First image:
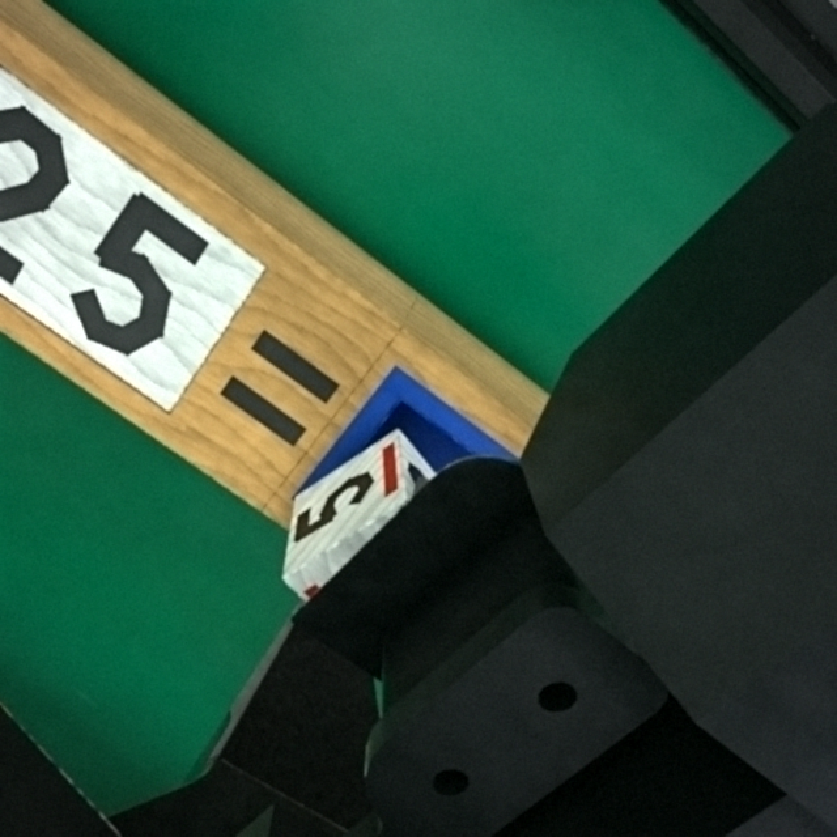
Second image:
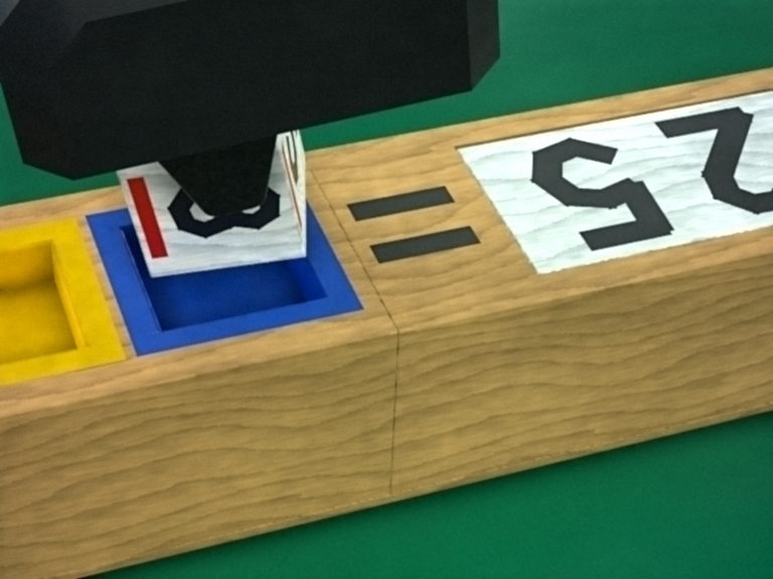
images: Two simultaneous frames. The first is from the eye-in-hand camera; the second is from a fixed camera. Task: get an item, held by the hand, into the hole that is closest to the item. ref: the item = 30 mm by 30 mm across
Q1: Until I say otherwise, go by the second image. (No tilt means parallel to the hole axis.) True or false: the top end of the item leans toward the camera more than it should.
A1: True
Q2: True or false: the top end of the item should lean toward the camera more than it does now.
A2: False
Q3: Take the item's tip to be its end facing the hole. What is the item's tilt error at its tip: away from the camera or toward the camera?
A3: The tip is off by 3° away from the camera.
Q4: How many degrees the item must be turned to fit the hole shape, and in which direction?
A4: 18° counterclockwise
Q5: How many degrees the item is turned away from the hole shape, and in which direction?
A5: 18° clockwise
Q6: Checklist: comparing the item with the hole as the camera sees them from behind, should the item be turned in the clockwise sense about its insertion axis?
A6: No
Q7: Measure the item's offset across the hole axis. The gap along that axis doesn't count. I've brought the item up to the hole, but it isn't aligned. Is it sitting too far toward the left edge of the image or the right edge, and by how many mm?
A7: The right edge, 2.1 mm
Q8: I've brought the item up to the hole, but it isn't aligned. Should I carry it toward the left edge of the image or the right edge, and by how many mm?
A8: The left edge, 2.1 mm
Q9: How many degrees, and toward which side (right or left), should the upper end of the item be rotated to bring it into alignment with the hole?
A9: 11° to the right
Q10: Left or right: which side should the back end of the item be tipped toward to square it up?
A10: Right
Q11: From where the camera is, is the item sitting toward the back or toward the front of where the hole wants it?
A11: back
